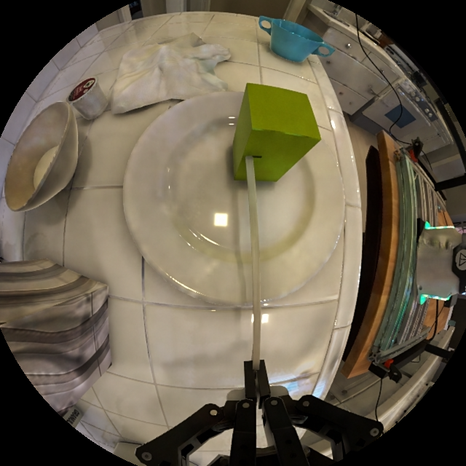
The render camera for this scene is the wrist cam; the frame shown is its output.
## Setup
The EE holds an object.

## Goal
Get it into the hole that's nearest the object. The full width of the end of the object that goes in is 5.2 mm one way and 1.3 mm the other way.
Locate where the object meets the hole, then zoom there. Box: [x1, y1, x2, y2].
[190, 120, 290, 220]
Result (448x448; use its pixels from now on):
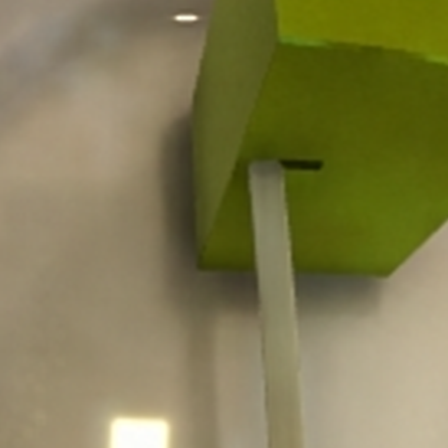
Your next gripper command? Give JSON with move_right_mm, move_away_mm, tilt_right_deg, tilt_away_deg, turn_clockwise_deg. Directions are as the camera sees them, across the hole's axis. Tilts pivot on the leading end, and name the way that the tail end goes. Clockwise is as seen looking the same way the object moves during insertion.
{"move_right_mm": 5.0, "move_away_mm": 3.7, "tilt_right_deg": 0, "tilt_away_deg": -1, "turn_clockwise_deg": 19}
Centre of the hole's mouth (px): x=299, y=164
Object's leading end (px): x=265, y=162
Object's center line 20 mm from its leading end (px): x=274, y=292
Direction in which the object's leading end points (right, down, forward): [-0.04, -1.00, 0.04]
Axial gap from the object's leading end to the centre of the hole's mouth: 1.3 mm
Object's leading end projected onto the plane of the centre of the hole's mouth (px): x=264, y=155
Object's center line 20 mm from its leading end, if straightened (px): x=273, y=291
